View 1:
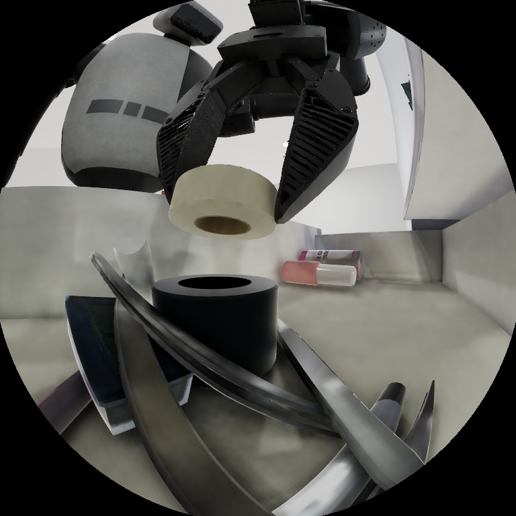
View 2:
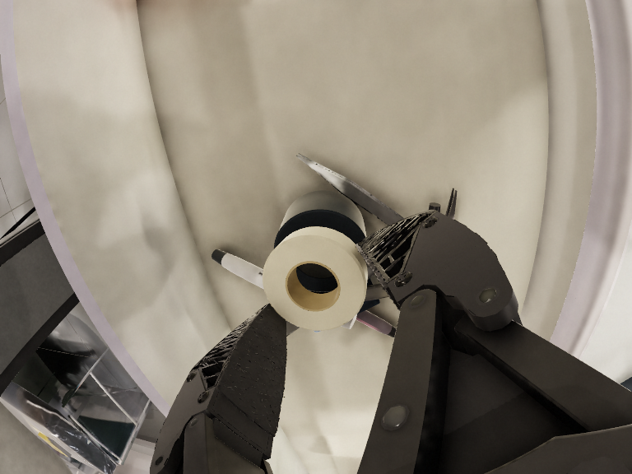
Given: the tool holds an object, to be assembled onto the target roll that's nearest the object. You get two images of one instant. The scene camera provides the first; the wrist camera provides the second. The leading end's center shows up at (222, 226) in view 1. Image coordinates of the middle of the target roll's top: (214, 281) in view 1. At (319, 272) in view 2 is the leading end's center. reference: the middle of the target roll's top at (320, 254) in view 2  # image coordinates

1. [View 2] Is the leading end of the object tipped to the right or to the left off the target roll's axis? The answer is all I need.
right
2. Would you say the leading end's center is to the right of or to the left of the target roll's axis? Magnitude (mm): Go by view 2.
right, 0.2 mm
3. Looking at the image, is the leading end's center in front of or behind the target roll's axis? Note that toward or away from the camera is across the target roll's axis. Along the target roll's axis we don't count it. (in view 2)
in front
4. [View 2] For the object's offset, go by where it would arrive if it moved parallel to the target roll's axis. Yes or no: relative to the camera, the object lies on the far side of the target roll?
No
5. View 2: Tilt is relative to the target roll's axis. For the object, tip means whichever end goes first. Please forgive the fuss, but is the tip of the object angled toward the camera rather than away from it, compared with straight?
No
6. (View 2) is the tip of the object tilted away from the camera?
yes
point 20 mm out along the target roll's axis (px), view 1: (214, 234)
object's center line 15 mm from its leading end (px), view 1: (226, 196)
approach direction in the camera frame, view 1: [0.00, 1.00, 0.04]
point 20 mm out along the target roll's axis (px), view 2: (318, 274)
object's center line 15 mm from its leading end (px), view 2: (312, 286)
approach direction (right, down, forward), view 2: [0.07, -0.45, 0.89]
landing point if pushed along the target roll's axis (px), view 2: (321, 249)
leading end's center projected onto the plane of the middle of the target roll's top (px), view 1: (222, 280)
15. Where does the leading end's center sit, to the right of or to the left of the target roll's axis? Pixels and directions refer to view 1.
right
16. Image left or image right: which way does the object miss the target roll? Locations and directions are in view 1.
Image right
